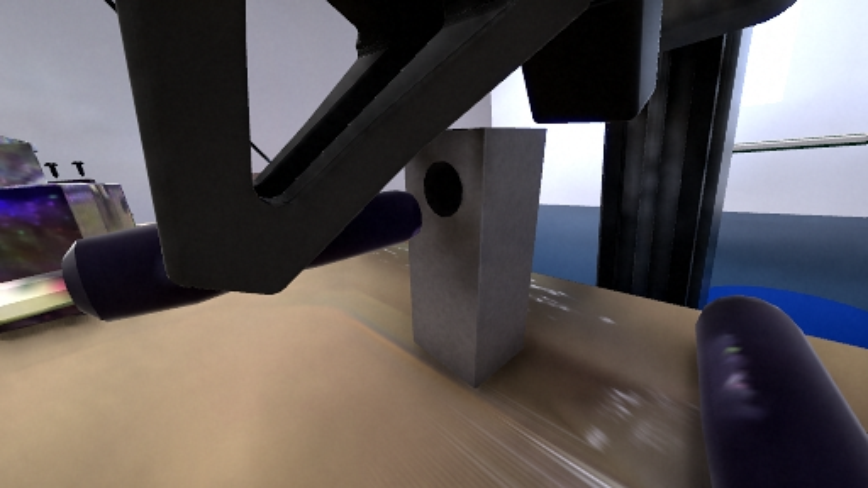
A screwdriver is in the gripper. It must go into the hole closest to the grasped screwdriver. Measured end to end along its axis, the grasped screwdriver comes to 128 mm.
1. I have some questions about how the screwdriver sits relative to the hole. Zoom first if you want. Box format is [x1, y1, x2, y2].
[310, 100, 510, 300]
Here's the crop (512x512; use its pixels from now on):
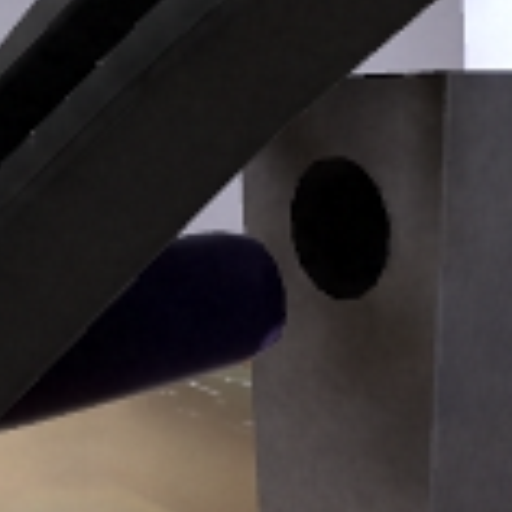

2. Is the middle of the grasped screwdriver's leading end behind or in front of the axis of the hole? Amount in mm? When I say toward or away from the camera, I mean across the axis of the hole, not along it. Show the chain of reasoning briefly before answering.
Leading end at (257, 291), hole at (336, 230)
Gap along the axis ≈ 11.4 mm
Pushed straight in, it lands at (340, 272)
Its miss has a component of 4.0 px away from the viewer
Scale that way ≈ 6.26 px/mm
Offset = 4.0 / 6.26 = 0.6 mm
So: Behind, 0.6 mm

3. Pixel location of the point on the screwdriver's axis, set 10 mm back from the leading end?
(170, 312)

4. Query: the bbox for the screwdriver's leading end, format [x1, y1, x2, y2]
[223, 232, 295, 348]

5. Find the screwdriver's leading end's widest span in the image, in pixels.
120 px

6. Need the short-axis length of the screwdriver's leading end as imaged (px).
68 px

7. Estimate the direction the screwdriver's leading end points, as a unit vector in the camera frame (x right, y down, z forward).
[0.74, -0.25, 0.62]
